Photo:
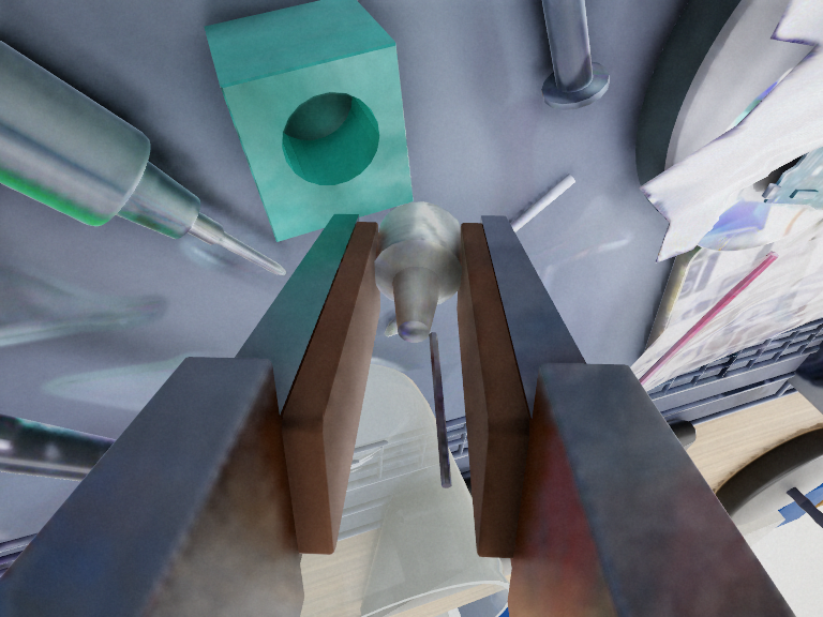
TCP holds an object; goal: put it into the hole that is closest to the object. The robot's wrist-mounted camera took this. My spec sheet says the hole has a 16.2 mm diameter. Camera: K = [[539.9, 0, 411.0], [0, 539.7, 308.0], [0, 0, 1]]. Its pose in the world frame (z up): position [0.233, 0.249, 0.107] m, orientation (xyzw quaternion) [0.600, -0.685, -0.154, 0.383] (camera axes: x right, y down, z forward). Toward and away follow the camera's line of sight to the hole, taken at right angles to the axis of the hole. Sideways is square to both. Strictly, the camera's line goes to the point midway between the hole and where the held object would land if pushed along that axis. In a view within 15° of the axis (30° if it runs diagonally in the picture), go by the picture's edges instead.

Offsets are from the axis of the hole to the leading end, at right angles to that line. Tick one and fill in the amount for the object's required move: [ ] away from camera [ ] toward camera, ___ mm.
Toward camera, 10.3 mm
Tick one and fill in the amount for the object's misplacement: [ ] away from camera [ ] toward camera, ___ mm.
Away from camera, 10.3 mm
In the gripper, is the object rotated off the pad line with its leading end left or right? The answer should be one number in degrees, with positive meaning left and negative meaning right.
-1.2
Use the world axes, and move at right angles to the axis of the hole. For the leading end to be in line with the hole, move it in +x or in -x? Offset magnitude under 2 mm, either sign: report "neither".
+x
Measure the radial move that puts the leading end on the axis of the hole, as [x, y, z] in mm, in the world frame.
[7.6, 8.4, 0.0]
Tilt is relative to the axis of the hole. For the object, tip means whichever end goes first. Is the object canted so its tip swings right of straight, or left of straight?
Right
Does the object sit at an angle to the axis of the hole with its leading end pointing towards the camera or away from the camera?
away
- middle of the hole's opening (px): (332, 141)
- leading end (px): (420, 237)
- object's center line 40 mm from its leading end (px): (403, 478)
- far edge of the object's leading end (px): (434, 267)
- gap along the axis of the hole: 19.3 mm
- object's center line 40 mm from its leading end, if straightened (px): (554, 458)
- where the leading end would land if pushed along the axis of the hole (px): (382, 173)
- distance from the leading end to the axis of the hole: 11.3 mm
